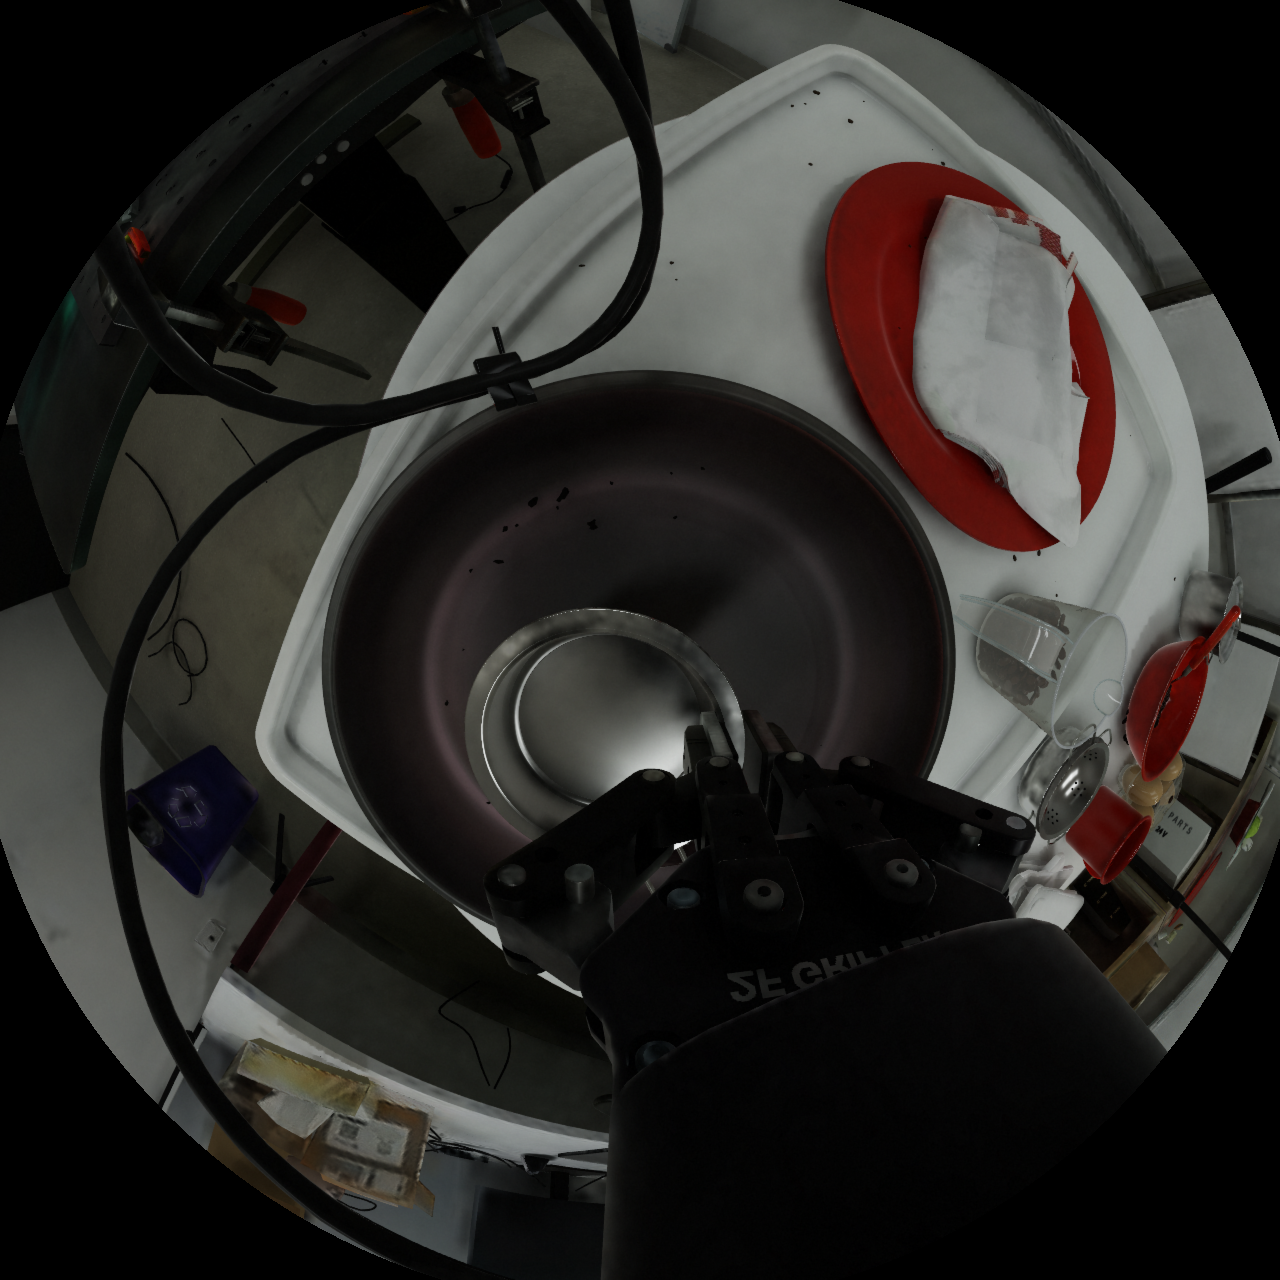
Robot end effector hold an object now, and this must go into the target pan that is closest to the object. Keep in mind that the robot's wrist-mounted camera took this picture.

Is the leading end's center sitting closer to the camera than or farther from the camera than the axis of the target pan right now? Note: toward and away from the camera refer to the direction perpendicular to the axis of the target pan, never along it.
closer
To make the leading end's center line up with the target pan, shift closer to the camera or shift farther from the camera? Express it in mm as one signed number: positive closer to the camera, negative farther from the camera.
-20.5
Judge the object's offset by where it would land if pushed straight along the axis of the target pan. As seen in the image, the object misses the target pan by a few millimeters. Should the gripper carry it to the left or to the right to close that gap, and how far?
To the right, 16.2 mm
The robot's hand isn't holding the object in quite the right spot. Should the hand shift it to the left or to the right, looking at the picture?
It should shift it to the right.
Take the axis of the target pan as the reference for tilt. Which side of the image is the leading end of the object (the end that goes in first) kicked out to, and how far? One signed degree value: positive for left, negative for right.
-5°
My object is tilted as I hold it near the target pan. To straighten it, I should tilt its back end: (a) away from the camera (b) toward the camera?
a
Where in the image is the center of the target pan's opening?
[649, 757]
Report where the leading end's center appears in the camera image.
[608, 724]
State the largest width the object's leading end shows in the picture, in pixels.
202 px
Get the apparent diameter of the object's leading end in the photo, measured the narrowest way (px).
183 px
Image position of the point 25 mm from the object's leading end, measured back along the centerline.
[600, 752]
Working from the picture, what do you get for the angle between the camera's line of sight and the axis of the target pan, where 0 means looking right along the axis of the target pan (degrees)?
33 degrees
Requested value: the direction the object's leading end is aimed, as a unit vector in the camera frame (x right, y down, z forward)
[0.05, -0.23, 0.97]
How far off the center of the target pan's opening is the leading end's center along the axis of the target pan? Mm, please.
6.3 mm
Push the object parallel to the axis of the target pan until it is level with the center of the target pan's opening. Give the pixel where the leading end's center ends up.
[608, 717]
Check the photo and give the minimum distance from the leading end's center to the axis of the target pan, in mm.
26.2 mm
